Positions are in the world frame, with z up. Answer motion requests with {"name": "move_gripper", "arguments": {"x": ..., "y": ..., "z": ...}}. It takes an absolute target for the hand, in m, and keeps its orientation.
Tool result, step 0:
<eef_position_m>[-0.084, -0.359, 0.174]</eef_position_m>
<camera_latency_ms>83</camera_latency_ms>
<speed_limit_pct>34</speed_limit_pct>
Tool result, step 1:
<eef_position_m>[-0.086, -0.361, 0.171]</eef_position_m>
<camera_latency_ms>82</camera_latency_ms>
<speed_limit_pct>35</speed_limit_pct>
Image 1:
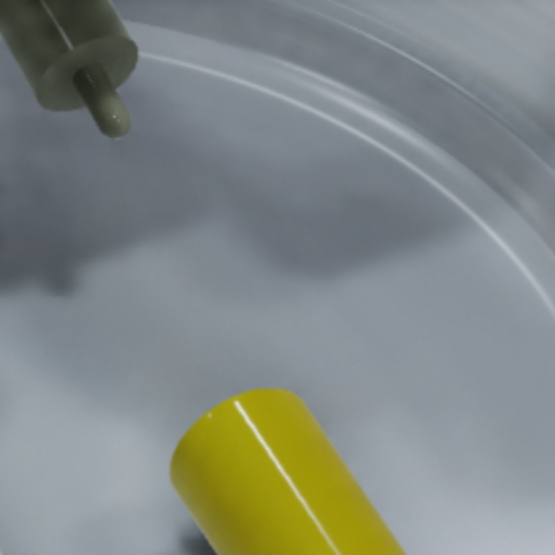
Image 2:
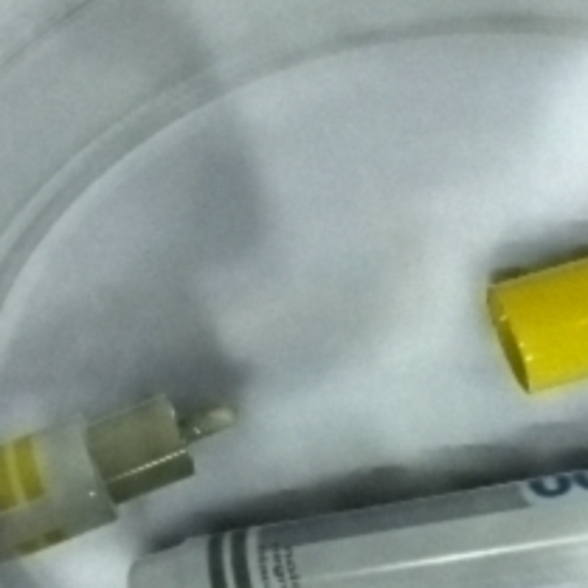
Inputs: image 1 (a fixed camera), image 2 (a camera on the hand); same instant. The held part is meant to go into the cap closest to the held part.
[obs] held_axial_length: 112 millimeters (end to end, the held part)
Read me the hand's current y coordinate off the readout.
-0.361 m
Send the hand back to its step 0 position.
{"name": "move_gripper", "arguments": {"x": -0.084, "y": -0.359, "z": 0.174}}
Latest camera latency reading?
82 ms
